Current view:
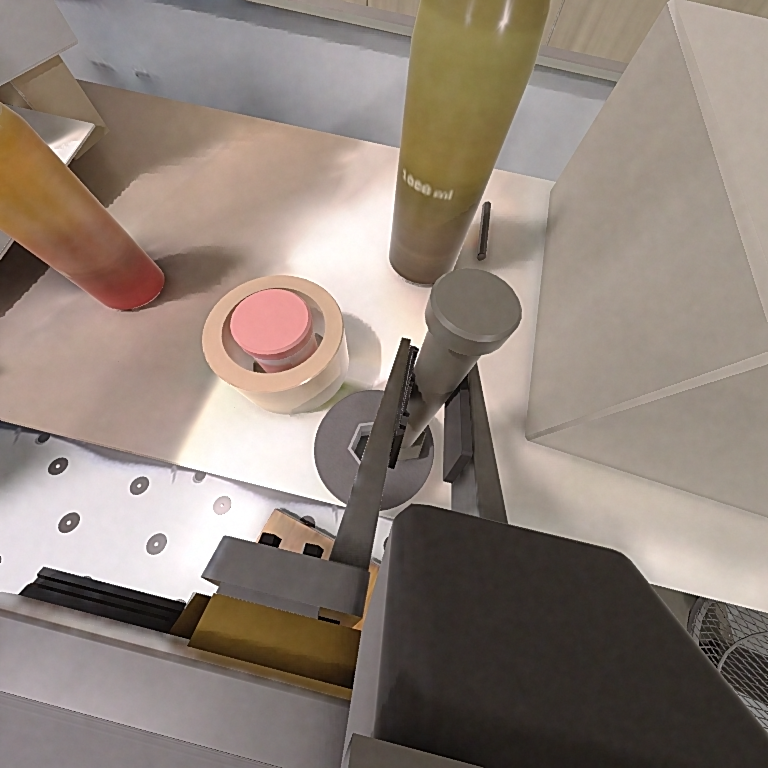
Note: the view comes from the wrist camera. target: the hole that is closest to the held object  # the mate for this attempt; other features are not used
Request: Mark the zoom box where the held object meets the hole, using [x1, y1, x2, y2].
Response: [310, 350, 490, 530]
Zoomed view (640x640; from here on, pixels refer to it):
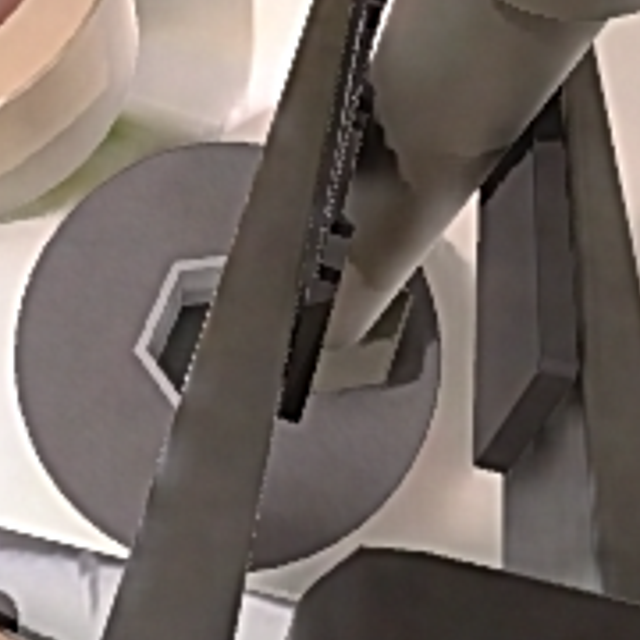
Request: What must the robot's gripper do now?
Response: Shift the held object 18 mm left and 3 mm down in the image. Then push it straight in.
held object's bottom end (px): (324, 314)
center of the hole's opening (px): (231, 337)
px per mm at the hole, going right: 4.8
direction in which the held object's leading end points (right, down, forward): [-0.08, 0.42, 0.91]
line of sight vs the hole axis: 11.1 degrees
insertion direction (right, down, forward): [-0.07, 0.40, 0.91]
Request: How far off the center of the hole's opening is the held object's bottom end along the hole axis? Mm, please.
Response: Can't tell exactly from nearly end-on: roughly 0 to 15 mm. A side view would settle it.
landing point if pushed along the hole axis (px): (317, 325)
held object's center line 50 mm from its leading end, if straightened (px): (365, 243)
